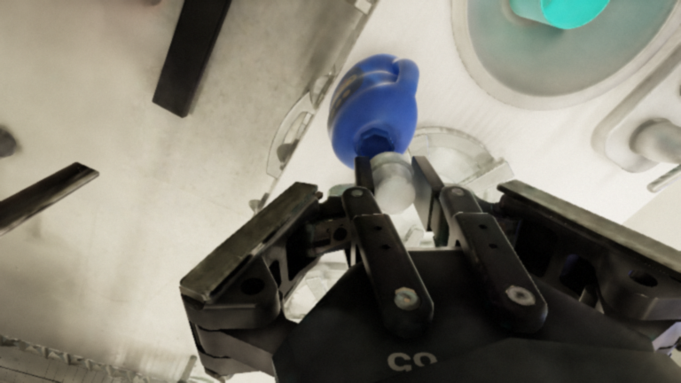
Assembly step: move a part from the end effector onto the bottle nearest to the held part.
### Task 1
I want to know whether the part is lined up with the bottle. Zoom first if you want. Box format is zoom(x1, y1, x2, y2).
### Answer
zoom(330, 100, 450, 220)
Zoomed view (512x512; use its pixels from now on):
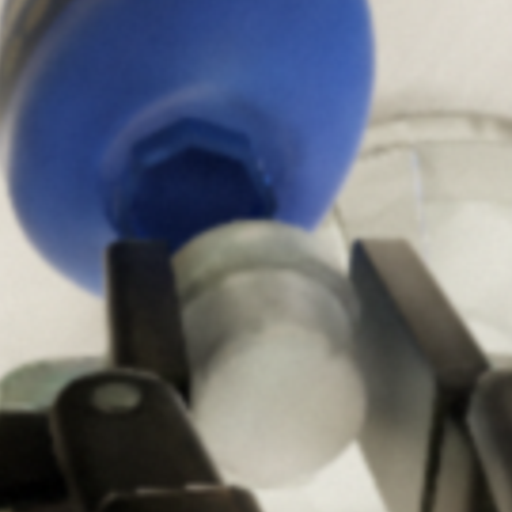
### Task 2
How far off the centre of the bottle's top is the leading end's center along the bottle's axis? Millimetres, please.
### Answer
5 mm
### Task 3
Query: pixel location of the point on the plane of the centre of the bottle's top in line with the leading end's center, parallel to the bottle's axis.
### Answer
[245, 293]
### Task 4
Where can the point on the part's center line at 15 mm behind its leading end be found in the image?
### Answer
[268, 372]
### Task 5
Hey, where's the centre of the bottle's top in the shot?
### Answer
[195, 212]
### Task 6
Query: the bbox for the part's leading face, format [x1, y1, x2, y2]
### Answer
[147, 217, 351, 395]
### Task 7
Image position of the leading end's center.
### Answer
[249, 309]
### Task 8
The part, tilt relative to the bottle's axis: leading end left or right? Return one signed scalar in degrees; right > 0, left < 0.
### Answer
-2.3
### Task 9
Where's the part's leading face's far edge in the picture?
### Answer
[265, 393]
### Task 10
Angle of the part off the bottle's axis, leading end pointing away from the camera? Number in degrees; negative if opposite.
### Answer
-3.4
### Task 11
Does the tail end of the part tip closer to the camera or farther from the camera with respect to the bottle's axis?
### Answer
Farther
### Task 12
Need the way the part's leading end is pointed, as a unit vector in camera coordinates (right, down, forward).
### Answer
[-0.02, -0.52, 0.85]
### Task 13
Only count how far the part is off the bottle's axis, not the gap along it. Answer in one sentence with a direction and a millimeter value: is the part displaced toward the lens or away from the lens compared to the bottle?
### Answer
It is displaced 12 mm away from the lens.
